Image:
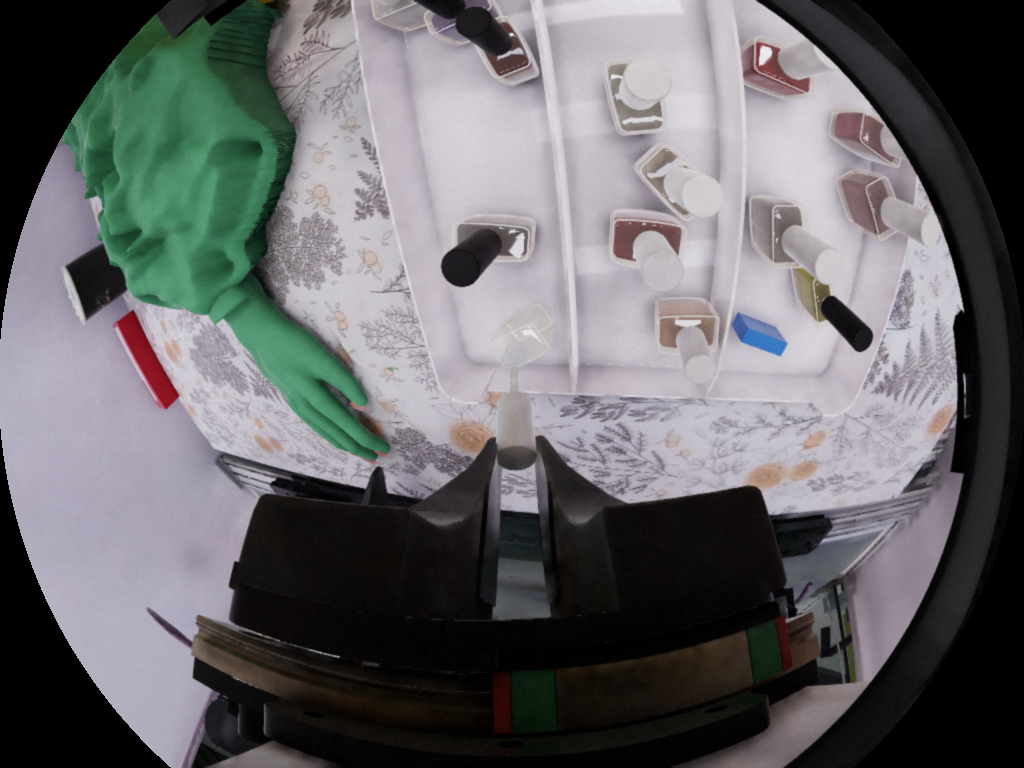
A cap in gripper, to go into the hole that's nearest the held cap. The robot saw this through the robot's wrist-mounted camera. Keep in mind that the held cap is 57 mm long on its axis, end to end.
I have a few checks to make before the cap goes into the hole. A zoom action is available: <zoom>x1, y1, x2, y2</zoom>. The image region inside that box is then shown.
<zoom>460, 330, 560, 430</zoom>
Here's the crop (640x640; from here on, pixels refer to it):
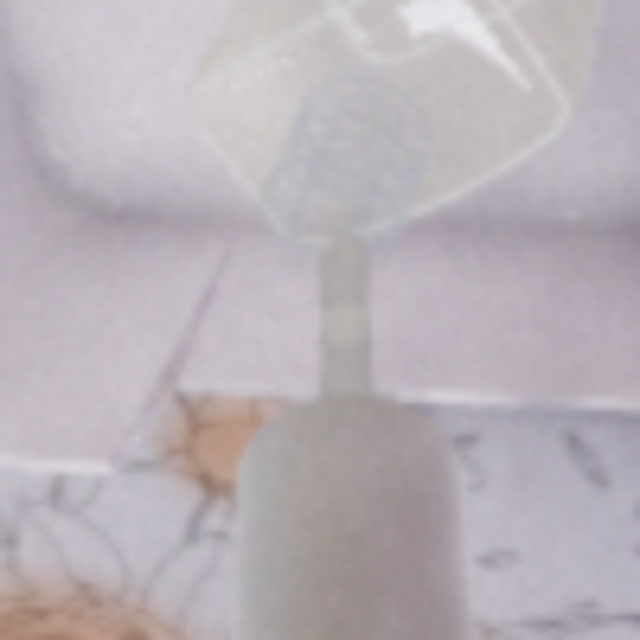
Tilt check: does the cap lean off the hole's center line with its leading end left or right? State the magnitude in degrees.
left, 13°
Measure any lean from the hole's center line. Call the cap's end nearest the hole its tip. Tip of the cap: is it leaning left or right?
Left.
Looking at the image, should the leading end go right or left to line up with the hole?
left
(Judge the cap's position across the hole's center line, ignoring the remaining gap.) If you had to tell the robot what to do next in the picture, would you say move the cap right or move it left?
I'd say move it left.
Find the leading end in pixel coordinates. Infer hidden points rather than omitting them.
(342, 241)
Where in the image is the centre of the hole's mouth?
(327, 224)
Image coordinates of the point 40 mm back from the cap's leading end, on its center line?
(353, 615)
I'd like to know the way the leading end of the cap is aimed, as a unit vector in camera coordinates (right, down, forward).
[-0.01, -0.63, 0.77]
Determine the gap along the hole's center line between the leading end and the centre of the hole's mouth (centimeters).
0.17 cm
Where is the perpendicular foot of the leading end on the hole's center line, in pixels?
(323, 236)
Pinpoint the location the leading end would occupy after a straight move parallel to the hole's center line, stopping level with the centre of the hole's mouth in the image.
(347, 229)
